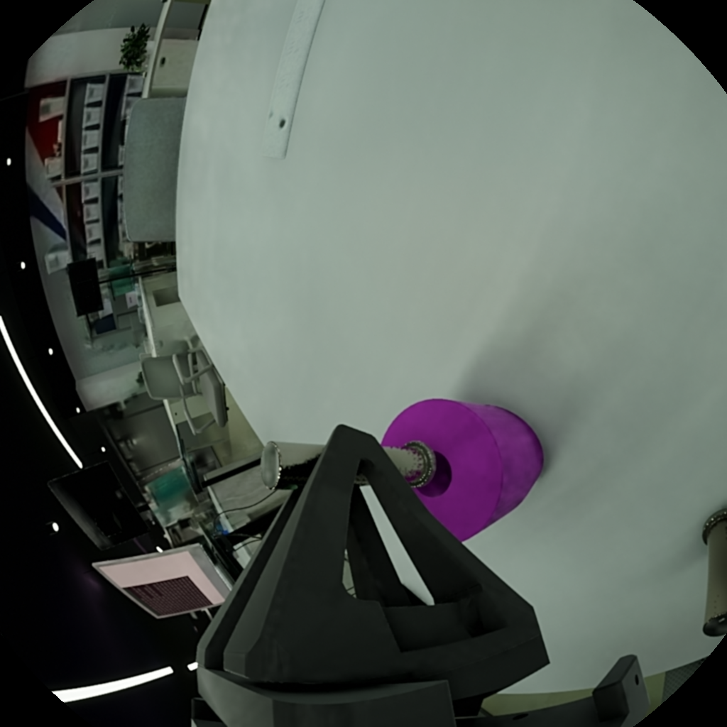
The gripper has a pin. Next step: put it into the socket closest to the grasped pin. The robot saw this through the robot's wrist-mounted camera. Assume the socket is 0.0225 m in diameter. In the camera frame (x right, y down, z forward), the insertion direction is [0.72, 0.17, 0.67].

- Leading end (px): [418, 464]
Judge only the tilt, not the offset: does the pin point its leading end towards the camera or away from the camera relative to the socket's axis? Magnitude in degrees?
Towards, 3.1°
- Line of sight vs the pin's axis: 39.6°
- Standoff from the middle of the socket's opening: 17.6 mm
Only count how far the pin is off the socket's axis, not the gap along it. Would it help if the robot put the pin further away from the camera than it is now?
Yes
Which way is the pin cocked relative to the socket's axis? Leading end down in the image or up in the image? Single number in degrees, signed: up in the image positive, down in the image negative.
-2.7
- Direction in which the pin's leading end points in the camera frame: [0.76, 0.19, 0.62]
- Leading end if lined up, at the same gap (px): [407, 478]
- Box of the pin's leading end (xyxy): [401, 441, 436, 487]
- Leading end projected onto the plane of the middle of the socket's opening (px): [440, 460]
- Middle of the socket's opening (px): [430, 474]
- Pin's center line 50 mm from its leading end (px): [312, 466]
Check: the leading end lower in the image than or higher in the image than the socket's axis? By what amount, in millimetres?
Higher, 5.3 mm
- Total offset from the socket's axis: 8.3 mm
